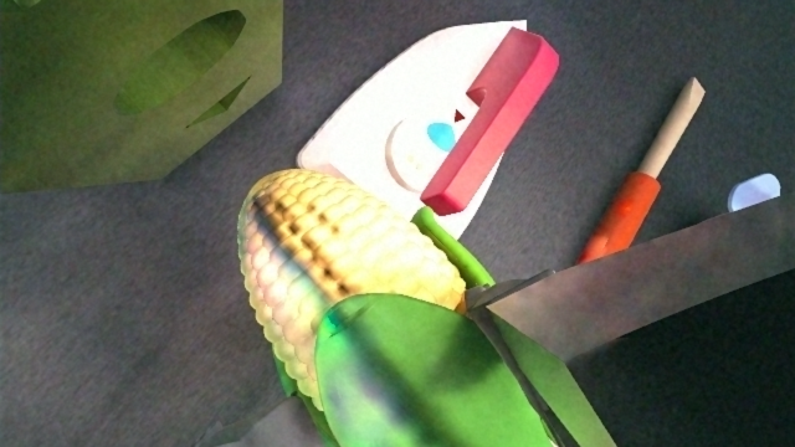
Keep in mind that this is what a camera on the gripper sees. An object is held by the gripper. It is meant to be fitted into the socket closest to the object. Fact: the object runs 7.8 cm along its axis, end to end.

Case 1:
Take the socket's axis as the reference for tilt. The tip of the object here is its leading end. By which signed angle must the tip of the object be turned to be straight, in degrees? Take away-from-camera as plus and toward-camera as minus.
-10°
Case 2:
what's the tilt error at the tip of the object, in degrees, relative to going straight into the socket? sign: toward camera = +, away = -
-10°
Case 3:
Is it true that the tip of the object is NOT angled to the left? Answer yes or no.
yes
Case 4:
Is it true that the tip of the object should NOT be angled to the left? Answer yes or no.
no
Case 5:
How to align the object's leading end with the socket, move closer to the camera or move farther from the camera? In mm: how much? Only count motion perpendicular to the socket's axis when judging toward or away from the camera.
2 mm farther
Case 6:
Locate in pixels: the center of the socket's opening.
(183, 64)
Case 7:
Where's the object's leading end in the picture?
(260, 180)
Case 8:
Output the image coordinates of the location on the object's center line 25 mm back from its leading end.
(340, 277)
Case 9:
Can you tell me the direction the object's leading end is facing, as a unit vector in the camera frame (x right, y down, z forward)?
[-0.62, -0.78, -0.07]
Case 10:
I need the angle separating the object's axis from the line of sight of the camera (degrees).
80
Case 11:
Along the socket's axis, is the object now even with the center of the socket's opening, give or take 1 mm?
No
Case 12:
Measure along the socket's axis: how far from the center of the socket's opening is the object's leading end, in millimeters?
25 mm
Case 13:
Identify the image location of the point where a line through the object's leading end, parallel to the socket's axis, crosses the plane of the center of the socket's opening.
(165, 74)
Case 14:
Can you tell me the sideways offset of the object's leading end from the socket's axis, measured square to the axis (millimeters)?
4
